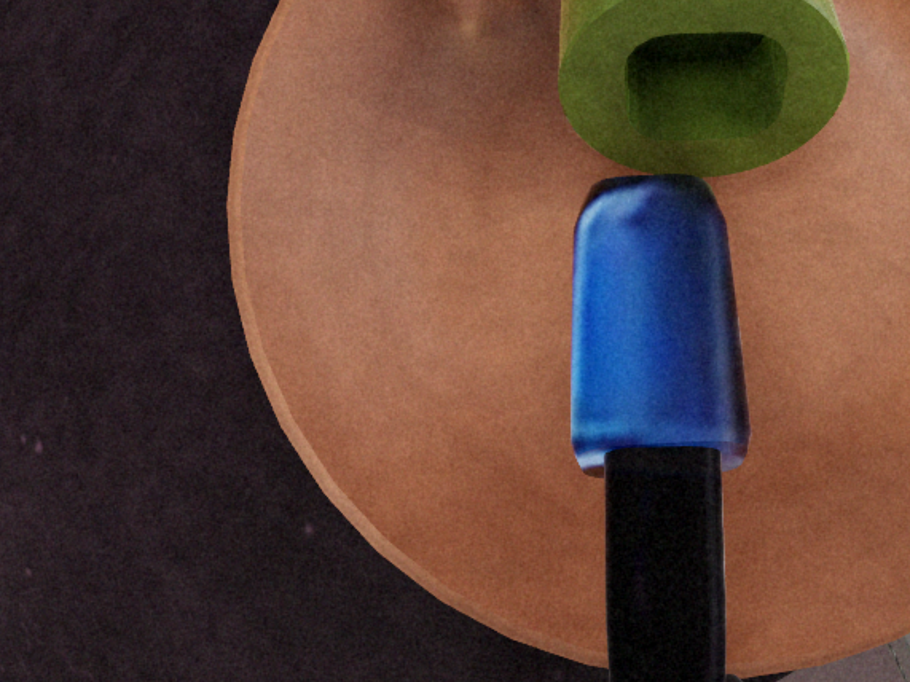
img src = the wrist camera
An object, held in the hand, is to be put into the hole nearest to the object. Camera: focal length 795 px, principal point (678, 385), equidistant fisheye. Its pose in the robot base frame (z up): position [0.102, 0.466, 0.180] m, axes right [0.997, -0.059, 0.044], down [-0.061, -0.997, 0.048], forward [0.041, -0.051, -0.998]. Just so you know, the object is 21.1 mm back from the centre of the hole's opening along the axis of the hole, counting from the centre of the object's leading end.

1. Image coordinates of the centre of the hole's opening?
(705, 89)

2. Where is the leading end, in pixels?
(648, 198)

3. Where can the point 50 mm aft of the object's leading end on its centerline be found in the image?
(665, 508)

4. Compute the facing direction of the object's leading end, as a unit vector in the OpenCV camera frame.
[-0.06, -0.95, 0.30]

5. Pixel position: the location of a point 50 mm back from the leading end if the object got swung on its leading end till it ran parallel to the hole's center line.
(668, 499)

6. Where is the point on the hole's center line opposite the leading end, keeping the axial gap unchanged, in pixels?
(718, 182)

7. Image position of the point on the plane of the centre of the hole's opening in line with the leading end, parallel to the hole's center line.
(642, 105)

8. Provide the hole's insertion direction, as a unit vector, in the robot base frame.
[0.00, 0.90, -0.45]

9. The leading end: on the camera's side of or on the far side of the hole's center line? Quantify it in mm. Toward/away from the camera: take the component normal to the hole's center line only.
far side, 2.5 mm

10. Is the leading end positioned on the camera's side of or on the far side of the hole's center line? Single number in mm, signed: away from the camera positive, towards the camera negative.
2.5

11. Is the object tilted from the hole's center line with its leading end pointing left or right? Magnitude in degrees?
right, 1°

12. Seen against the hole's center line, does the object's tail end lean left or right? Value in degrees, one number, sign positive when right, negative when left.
-1

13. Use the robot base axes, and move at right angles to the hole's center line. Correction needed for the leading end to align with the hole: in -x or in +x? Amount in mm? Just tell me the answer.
+x, 11.2 mm

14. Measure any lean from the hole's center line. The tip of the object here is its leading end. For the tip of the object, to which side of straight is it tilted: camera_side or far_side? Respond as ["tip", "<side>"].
["tip", "camera_side"]

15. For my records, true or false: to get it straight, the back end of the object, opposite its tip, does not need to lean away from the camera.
True

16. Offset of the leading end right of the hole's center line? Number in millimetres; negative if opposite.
-11.4

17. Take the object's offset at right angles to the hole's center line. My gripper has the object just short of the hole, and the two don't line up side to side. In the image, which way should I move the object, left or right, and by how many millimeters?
Right, 11.4 mm

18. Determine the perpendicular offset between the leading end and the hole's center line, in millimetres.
11.7 mm
